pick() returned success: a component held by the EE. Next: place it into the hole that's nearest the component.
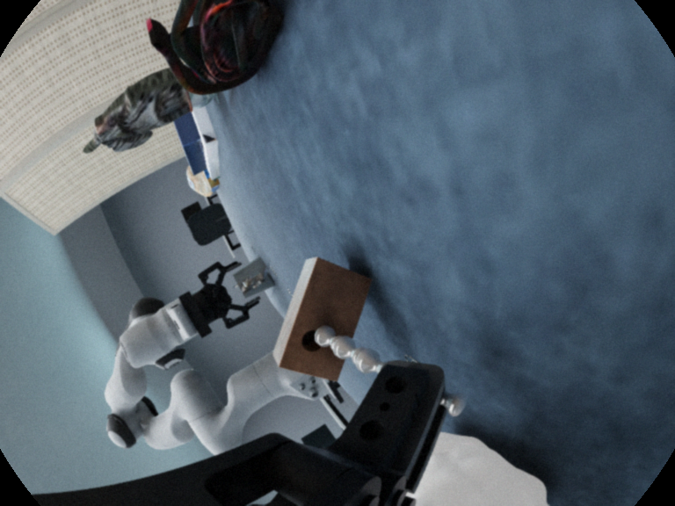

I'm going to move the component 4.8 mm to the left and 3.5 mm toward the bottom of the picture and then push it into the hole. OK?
No. Swing the component's back end 16.6° to the left and 9.2° toward the top of the picture, pivoting on its leading end. Then make that move, and push it straight in.

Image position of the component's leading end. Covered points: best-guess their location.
(322, 334)

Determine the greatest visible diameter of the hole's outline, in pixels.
22 px

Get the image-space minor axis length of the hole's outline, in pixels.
21 px

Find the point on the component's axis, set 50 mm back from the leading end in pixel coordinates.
(396, 374)

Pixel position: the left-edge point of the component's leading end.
(313, 336)

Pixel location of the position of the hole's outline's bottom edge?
(312, 351)

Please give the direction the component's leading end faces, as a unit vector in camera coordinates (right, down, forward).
[-0.60, -0.09, 0.79]

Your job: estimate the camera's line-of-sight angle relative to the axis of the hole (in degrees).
20.7°

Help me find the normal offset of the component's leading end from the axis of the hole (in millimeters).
5.9 mm
